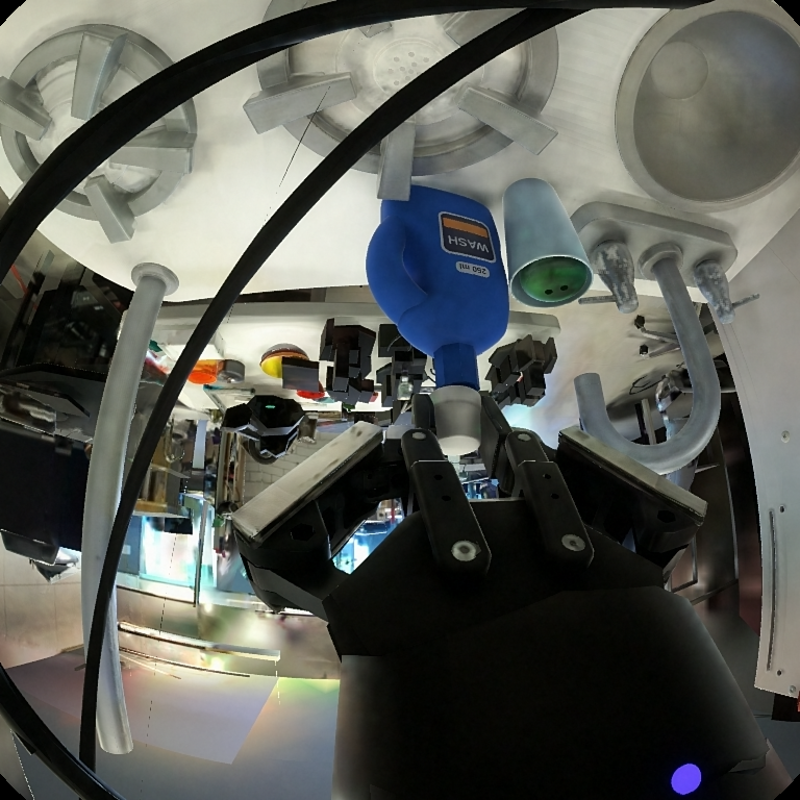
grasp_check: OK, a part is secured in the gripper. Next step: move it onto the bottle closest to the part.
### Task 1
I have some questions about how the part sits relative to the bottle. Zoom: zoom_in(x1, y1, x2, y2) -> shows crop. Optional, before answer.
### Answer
zoom_in(400, 350, 530, 480)
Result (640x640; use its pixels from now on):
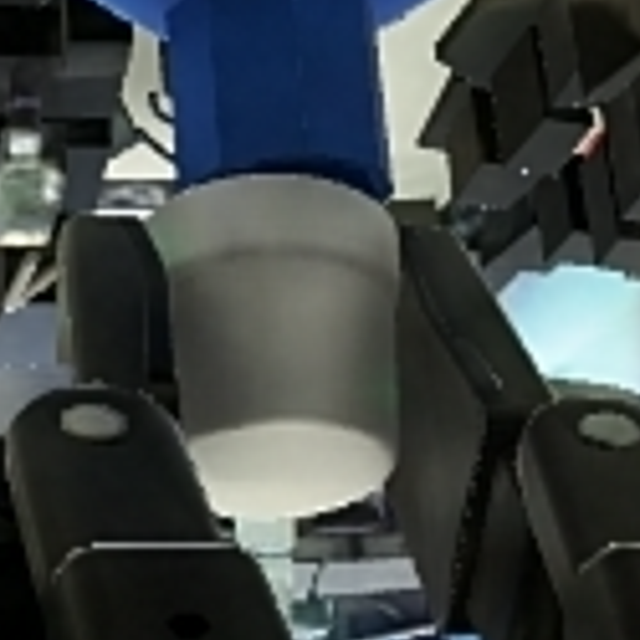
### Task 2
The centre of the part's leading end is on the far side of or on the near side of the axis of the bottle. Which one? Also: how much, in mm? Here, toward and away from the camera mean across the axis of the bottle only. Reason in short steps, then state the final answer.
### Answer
Leading end at (263, 248), bottle at (286, 195)
Gap along the axis ≈ 3.4 mm
Pushed straight on, it lands at (260, 213)
Its miss has a component of 15.9 px to the far side
Scale that way ≈ 3.88 px/mm
Offset = 15.9 / 3.88 = 4.1 mm
=> Far side, 4.1 mm
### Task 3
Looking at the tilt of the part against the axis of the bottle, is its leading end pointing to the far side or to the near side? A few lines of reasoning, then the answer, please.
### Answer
If it were straight, the part would be seen about 70° from end-on
It's seen about 58° from end-on
Its back end leans 70 - 58 = 12° to the near side, so its leading end points to the far side
=> Far side
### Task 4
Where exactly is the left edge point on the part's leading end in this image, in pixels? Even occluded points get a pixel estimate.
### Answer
(127, 258)
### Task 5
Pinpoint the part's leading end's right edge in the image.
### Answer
(399, 238)
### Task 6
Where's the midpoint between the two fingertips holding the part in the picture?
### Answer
(254, 310)
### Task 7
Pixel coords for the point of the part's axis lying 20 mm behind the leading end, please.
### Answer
(274, 442)
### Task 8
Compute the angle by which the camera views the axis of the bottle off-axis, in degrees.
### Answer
69°
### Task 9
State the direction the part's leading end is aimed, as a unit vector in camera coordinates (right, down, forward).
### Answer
[0.02, -0.85, 0.53]
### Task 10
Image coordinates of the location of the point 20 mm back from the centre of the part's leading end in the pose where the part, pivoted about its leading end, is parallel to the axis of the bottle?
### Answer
(277, 458)
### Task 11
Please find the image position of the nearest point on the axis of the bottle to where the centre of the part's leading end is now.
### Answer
(289, 231)
